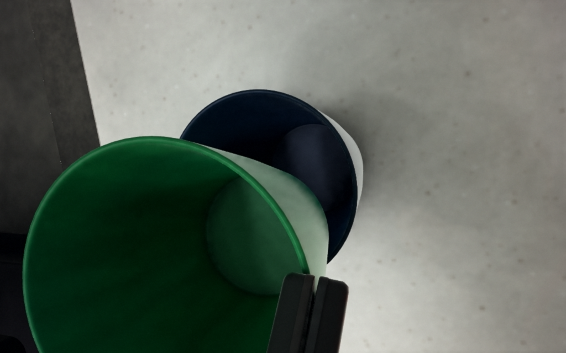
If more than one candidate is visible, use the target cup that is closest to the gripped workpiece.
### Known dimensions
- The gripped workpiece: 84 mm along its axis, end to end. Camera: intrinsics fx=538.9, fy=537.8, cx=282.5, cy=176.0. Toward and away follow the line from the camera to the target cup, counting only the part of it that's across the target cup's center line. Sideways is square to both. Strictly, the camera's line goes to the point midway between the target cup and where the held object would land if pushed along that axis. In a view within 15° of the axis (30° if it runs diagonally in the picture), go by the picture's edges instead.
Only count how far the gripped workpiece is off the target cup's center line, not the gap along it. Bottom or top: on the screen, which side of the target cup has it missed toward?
bottom
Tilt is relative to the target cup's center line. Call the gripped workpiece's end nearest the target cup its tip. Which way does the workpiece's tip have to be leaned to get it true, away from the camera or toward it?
Toward
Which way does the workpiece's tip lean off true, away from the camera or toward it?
Away
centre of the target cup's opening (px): [256, 190]
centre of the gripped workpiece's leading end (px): [264, 233]
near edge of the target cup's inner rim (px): [342, 148]
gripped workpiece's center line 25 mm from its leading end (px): [241, 248]
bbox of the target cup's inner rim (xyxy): [171, 93, 352, 282]
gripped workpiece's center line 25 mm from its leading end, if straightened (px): [237, 248]
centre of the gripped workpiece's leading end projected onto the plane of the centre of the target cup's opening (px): [267, 231]
